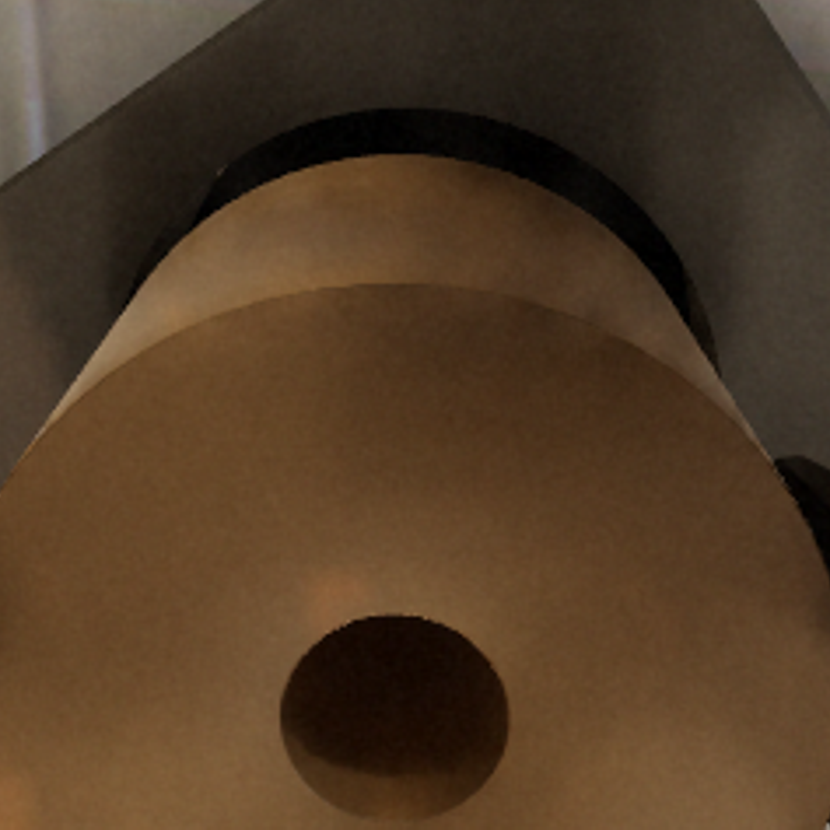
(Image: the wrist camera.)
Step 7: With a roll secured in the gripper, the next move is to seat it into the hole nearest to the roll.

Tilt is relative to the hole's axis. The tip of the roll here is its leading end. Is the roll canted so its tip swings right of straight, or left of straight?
Left
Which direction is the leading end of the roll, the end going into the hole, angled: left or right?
left
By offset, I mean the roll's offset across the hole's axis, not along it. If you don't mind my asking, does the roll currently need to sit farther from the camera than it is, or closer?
closer
